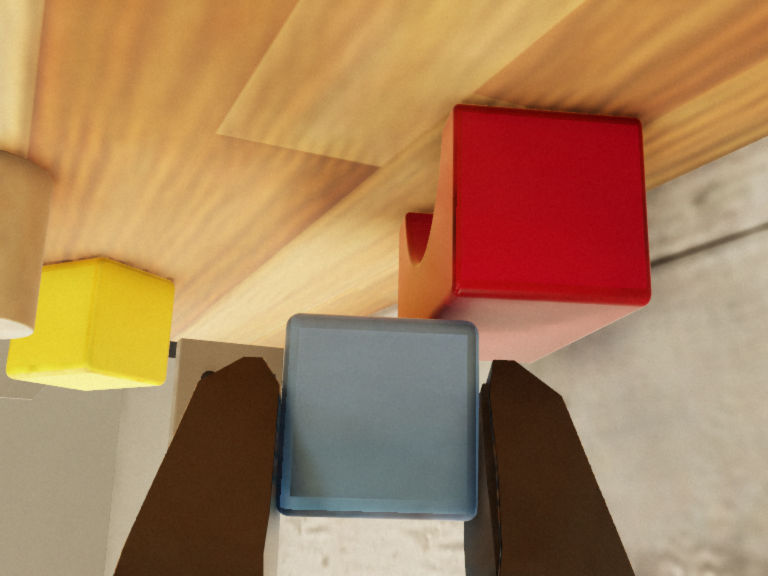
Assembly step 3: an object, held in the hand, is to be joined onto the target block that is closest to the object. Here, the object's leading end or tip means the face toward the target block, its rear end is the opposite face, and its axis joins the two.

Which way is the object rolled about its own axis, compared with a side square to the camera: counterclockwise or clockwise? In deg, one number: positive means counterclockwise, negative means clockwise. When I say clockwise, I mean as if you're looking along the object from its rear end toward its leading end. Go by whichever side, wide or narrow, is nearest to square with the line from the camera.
-3

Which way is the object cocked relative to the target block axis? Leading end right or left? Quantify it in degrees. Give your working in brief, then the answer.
Leading end at (372, 350)
20 mm back along its center line: (368, 465)
If it were straight, that would be at (368, 465)
The difference has a component of 0.8 px left
At about 5.78 px/mm, that's 0.8 / 5.78 = 0.1 mm
Its rear end leans asin(0.1 / 20) = 0° that way
Final answer: 0°

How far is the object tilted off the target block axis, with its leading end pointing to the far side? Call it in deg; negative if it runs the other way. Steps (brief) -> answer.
Leading end at (372, 350)
20 mm back along its center line: (368, 465)
If it were straight, that would be at (368, 465)
The difference has a component of 0.1 px to the near side
At about 0.51 px/mm, that's 0.1 / 0.51 = 0.2 mm
Its rear end leans asin(0.2 / 20) = 1° that way, so its leading end points to the far side
Final answer: 1

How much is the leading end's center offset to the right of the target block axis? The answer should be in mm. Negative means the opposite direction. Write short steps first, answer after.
Leading end at (372, 350), target block at (501, 337)
Gap along the axis ≈ 2.3 mm
Pushed straight on, it lands at (372, 338)
Its miss has a component of 129.1 px left
Scale that way ≈ 5.65 px/mm
Offset = 129.1 / 5.65 = 22.8 mm
Final answer: -22.8

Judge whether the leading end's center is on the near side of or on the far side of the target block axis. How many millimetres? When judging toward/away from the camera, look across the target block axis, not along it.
1.9 mm to the far side

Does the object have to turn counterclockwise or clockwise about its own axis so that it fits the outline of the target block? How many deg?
3° clockwise

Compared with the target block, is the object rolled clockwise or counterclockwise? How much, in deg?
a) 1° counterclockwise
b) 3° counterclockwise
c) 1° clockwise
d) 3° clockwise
b
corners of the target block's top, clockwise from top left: (451, 292), (657, 303), (534, 366), (395, 360)
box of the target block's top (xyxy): [395, 292, 657, 366]
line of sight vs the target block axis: 79°
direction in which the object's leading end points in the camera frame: [0.03, -0.97, 0.26]
